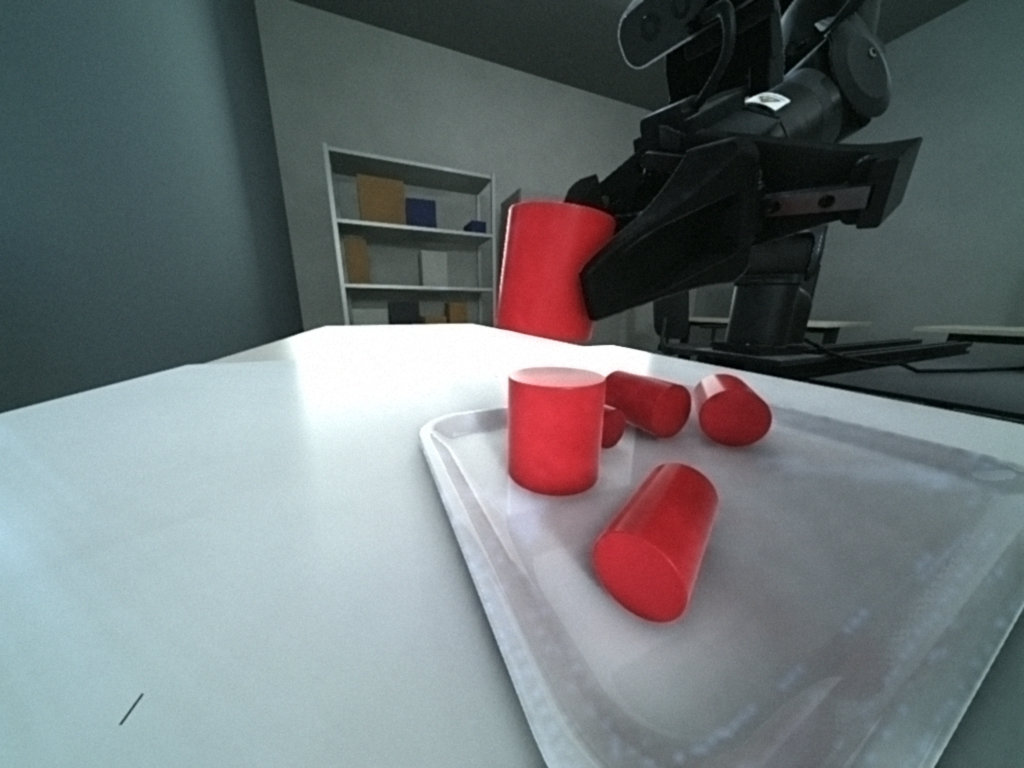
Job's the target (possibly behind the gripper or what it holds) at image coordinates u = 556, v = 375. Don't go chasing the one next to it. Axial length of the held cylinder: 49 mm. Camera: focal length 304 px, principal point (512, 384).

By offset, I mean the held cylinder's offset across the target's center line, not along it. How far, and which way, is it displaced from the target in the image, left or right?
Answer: 7.0 mm left

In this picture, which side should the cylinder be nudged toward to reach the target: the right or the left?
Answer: It should be nudged toward the right.

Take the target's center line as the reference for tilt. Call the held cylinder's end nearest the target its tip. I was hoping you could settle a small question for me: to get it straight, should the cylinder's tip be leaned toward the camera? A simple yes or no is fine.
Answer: Yes

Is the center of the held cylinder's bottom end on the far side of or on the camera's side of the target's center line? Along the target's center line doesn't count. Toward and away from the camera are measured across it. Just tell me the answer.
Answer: Far side

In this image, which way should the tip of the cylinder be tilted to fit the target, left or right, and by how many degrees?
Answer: Right, 8 degrees

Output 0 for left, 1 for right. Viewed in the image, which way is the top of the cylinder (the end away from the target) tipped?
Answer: 1

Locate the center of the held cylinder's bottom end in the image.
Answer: (542, 331)

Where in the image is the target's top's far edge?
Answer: (555, 366)

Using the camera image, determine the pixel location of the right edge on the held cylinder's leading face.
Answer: (590, 338)

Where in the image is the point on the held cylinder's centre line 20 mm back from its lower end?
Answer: (550, 287)

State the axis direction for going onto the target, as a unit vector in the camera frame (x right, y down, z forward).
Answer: [-0.01, 0.97, 0.24]

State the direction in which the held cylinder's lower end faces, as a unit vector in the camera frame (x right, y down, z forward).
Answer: [-0.14, 0.94, 0.31]

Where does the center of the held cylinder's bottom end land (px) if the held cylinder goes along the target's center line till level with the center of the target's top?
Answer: (541, 371)

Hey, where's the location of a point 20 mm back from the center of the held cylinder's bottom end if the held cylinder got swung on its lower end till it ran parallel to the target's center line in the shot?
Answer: (543, 287)

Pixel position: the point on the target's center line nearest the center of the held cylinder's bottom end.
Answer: (557, 332)
